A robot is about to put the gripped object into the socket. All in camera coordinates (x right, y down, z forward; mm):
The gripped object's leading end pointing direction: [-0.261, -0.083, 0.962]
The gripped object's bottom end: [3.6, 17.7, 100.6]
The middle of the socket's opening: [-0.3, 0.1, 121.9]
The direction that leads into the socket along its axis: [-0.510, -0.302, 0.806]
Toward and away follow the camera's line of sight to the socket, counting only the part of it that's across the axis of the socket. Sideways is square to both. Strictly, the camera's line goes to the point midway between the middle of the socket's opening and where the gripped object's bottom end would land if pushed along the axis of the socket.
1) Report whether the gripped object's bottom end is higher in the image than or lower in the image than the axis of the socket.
Lower
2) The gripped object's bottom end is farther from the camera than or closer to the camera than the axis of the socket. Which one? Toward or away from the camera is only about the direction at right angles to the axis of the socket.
Closer
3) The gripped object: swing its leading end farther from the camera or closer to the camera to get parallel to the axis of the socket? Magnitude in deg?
Closer, 21°
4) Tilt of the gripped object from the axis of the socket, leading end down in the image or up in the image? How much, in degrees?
Down, 2°
